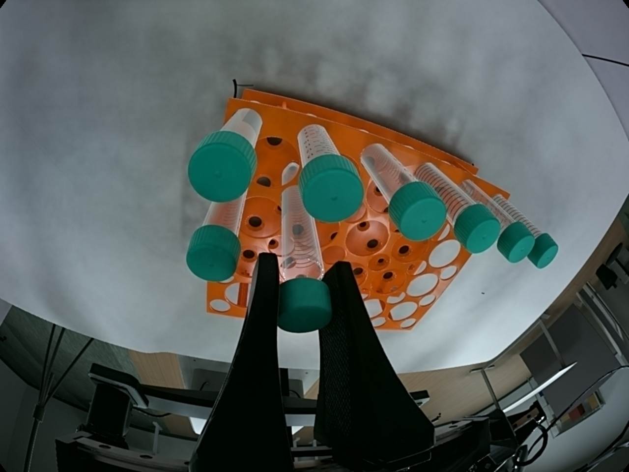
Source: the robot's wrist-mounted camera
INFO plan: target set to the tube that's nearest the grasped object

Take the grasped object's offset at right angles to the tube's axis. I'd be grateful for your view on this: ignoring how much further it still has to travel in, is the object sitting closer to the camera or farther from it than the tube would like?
farther
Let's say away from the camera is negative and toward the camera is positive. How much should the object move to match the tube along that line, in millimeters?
+1.7 mm
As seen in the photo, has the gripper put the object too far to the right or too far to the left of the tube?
It has put it too far to the left.
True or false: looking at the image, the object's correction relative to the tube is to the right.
True
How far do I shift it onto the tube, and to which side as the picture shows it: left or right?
1.8 mm to the right
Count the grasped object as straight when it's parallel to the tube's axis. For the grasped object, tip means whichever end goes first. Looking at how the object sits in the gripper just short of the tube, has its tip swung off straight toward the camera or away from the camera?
Its tip has swung 6° toward the camera.
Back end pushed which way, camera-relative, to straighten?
Toward the camera.
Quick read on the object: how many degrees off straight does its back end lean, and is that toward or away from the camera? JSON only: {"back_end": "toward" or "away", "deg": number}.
{"back_end": "away", "deg": 6}
